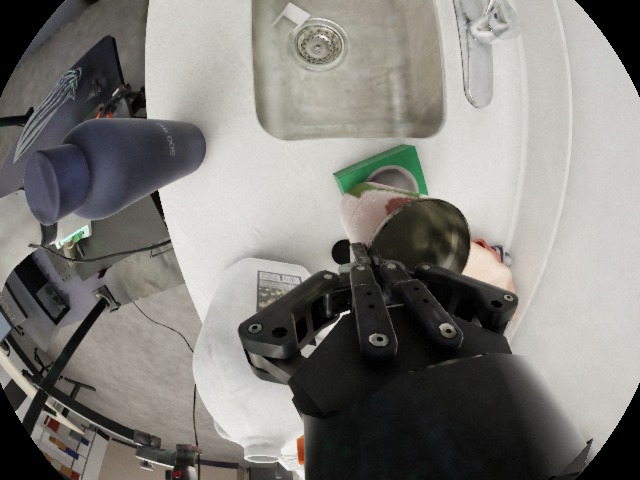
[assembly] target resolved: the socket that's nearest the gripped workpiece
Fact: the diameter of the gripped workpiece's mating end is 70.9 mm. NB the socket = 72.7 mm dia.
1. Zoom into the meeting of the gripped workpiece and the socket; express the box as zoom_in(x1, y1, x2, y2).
zoom_in(290, 110, 490, 310)
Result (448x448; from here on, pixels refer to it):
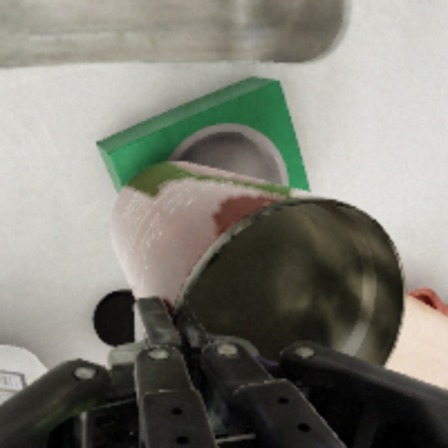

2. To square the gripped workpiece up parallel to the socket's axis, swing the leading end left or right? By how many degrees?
1° left

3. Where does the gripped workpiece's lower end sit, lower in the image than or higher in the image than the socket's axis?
lower

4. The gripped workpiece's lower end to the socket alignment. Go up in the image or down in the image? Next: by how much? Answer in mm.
14.5 mm up

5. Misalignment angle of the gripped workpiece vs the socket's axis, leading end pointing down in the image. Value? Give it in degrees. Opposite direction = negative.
3

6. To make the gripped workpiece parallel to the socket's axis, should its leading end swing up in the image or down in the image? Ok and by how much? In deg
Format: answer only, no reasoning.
3° up

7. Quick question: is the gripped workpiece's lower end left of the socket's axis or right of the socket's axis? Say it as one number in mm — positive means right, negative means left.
-32.2

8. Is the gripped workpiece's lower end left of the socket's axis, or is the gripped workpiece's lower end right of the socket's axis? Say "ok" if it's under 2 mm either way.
left

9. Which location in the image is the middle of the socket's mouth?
(225,195)

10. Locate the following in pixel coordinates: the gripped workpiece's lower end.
(171,223)

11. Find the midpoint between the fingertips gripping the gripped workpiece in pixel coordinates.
(159,323)

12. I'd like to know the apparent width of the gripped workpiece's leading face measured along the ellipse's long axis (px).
125

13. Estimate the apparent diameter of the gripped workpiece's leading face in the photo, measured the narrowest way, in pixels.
116

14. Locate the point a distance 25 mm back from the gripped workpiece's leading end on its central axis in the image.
(186,235)

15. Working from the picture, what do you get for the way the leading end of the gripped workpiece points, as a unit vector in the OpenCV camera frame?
[-0.11, -0.36, 0.93]

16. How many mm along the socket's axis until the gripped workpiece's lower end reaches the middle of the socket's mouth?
Unclear at this size: about 0 to 18 mm. A closer look would help.

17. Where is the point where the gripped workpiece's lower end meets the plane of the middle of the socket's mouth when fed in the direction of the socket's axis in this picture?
(170,221)

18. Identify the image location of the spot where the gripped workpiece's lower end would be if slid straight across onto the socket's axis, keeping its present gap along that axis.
(228,197)
